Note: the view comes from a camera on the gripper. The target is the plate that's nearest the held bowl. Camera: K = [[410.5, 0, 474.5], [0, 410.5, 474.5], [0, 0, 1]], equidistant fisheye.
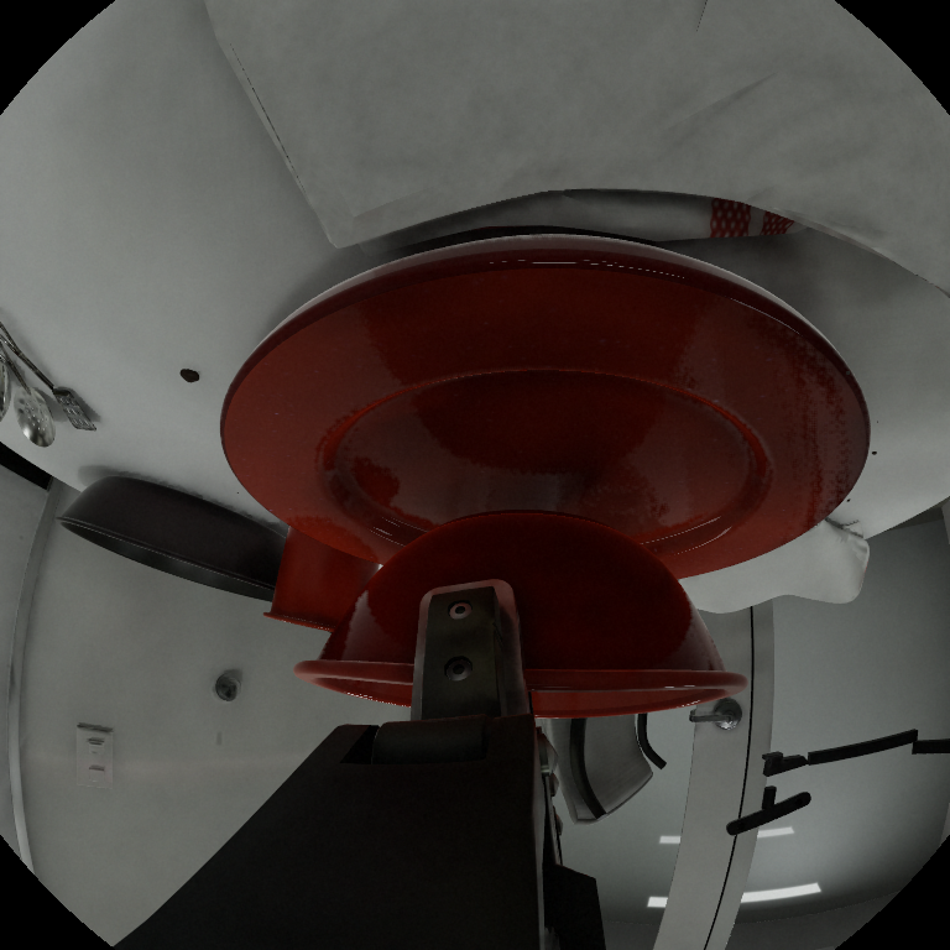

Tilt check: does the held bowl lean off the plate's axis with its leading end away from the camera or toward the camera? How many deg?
Away, 11°
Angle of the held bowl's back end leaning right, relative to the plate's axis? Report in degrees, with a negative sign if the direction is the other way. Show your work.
Leading end at (527, 566)
30 mm back along its center line: (524, 633)
If it were straight, that would be at (522, 635)
The difference has a component of 2.2 px right
At about 2.45 px/mm, that's 2.2 / 2.45 = 0.9 mm
Its back end leans asin(0.9 / 30) = 2° that way, so its leading end points left
=> +2
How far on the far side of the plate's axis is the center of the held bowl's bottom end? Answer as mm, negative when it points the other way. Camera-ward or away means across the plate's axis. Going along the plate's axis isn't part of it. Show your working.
Leading end at (527, 566), plate at (554, 527)
Gap along the axis ≈ 14.5 mm
Pushed straight in, it lands at (529, 534)
Its miss has a component of 8.5 px away from the camera
Scale that way ≈ 0.71 px/mm
Offset = 8.5 / 0.71 = 12.0 mm
=> +12.0
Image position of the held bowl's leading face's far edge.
(528, 602)
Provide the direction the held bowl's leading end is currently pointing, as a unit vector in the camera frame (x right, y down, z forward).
[0.09, -0.80, 0.59]
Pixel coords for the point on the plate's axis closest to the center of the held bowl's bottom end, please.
(553, 561)
